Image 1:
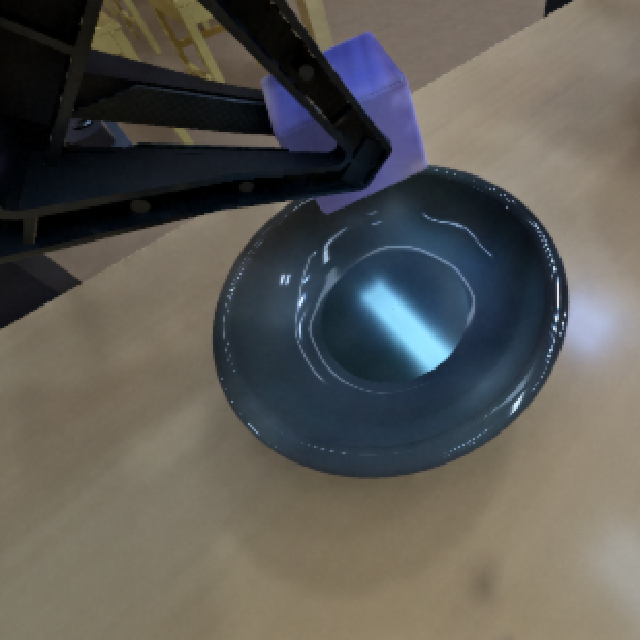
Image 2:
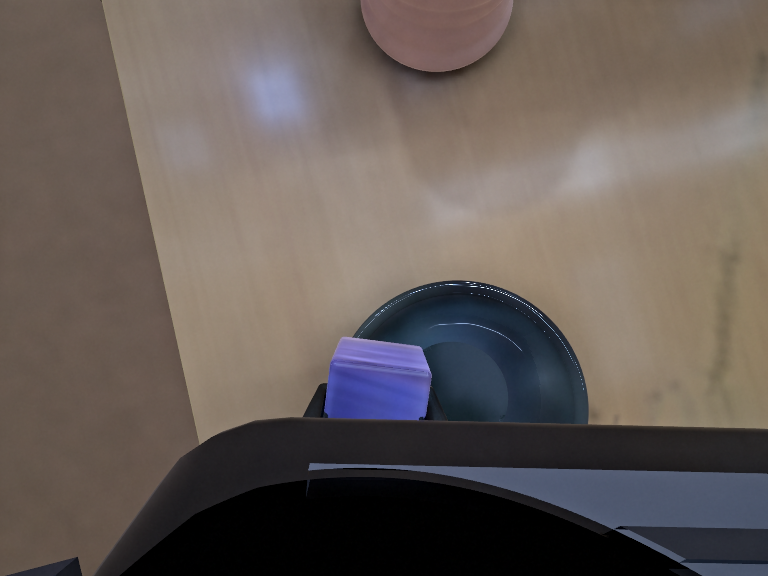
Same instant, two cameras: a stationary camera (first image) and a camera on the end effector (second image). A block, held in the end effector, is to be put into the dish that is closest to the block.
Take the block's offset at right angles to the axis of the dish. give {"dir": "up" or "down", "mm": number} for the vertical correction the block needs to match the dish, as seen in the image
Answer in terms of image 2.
{"dir": "down", "mm": 10.6}
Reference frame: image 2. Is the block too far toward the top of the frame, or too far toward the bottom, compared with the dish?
Too far toward the top
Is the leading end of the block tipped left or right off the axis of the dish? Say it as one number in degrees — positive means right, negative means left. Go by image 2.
-1
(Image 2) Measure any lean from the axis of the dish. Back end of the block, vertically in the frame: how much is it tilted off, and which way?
8°, down
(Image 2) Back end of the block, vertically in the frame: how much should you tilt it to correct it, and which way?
8°, up
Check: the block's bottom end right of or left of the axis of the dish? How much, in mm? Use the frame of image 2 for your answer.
Left, 29.6 mm
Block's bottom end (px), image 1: (364, 164)
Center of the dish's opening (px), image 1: (382, 274)
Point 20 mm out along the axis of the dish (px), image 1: (367, 223)
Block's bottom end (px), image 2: (375, 386)
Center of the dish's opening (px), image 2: (458, 409)
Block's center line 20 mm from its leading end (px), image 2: (374, 410)
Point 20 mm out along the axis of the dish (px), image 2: (469, 426)
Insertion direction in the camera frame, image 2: [0.02, 0.03, 1.00]
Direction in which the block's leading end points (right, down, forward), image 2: [-0.01, -0.11, 0.99]
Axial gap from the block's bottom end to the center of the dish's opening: 12.3 mm
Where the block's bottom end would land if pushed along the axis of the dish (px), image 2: (376, 379)
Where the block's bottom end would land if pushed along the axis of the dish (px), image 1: (372, 195)
